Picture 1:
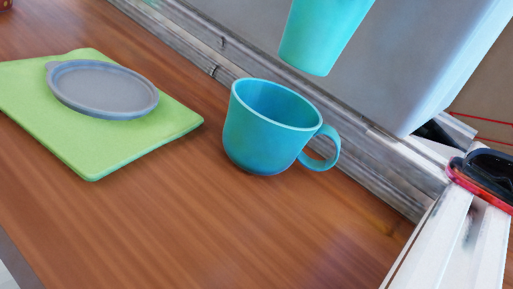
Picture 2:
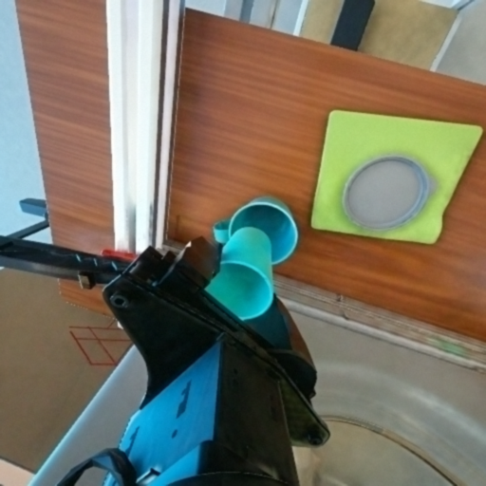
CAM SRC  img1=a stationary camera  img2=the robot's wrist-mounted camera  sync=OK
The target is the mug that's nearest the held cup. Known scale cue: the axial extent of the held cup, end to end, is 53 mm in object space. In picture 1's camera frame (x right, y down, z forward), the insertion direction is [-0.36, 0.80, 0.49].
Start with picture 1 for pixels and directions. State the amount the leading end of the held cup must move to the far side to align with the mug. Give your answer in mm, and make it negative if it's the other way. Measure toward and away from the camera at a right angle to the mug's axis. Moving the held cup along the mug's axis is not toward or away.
6.3
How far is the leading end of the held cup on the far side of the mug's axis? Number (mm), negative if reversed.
-6.3
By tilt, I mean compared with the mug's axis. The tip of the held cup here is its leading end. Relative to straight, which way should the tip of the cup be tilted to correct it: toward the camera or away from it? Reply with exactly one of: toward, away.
away
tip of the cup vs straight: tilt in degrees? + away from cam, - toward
-3°
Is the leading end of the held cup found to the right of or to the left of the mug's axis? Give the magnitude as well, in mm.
Right, 3.6 mm
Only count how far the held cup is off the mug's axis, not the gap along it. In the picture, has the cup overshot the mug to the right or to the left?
It has overshot to the right.
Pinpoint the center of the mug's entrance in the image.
[278, 101]
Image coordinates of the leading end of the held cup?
[301, 64]
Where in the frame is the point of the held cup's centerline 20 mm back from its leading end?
[317, 29]
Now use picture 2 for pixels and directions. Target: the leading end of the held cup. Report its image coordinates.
[250, 244]
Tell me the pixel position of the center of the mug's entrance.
[262, 236]
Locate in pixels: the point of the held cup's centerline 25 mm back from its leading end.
[244, 263]
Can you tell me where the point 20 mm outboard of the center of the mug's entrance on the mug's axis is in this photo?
[258, 247]
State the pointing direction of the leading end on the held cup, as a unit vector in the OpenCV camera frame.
[0.19, -0.49, 0.85]
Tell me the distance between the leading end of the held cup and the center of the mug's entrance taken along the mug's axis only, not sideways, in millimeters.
27.8 mm
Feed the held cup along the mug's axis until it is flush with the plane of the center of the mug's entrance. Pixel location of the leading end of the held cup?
[256, 229]
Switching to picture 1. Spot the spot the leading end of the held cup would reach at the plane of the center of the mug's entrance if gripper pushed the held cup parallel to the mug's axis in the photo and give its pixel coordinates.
[282, 107]
